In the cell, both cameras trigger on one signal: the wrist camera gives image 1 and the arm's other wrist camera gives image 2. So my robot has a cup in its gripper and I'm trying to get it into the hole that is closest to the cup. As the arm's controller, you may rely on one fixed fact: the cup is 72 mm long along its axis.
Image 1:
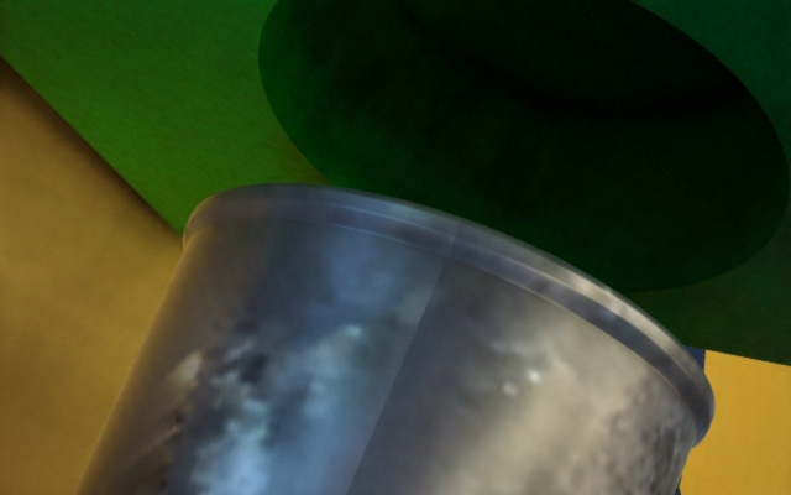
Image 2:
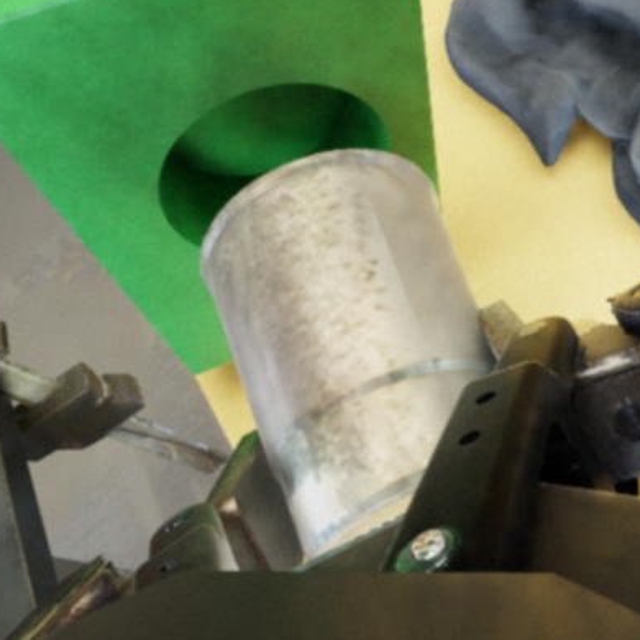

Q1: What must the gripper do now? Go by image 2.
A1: Move the cup 5.6 mm left and 1.8 mm towards the camera. Then slide it straight in.
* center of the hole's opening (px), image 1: (498, 156)
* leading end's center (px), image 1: (434, 332)
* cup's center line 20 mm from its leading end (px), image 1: (374, 485)
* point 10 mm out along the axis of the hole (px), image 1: (472, 219)
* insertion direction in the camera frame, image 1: [0.38, -0.83, 0.41]
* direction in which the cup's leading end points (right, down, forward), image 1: [0.36, -0.84, 0.41]
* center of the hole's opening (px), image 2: (280, 180)
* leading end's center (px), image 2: (323, 241)
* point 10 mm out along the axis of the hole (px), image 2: (288, 206)
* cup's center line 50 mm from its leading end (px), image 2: (390, 417)
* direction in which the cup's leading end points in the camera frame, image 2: [-0.31, -0.68, 0.66]
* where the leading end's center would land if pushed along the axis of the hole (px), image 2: (300, 177)
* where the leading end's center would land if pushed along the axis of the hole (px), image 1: (497, 180)
